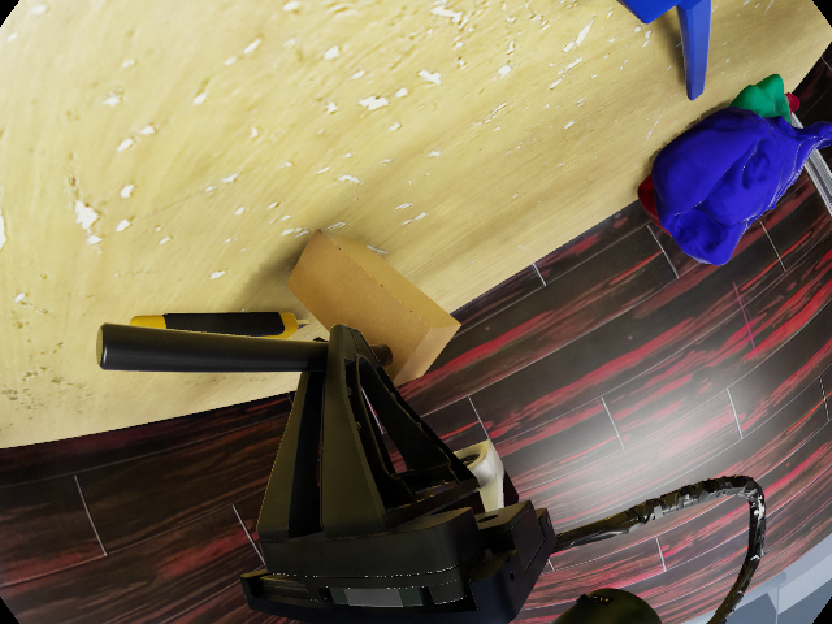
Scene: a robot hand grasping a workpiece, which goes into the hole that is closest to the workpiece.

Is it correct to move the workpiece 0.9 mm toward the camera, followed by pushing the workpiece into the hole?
No. That move goes the wrong way. Swing the workpiece's back end 7.2° down in the image, pivoting on its leading end. Move the workpiece 0.9 mm away from the camera. Then slide it straight in.
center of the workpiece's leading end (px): [378, 357]
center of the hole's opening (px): [381, 356]
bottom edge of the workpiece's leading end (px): [380, 368]
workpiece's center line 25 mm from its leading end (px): [344, 356]
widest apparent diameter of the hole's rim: 27 px
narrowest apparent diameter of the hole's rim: 22 px
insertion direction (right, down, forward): [0.43, -0.01, 0.90]
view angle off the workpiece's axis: 33.3°
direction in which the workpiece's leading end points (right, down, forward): [0.46, 0.11, 0.88]
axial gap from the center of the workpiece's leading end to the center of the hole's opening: 3.6 mm
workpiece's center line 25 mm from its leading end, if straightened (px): [346, 364]
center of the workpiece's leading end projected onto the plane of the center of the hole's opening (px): [382, 356]
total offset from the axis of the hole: 0.9 mm
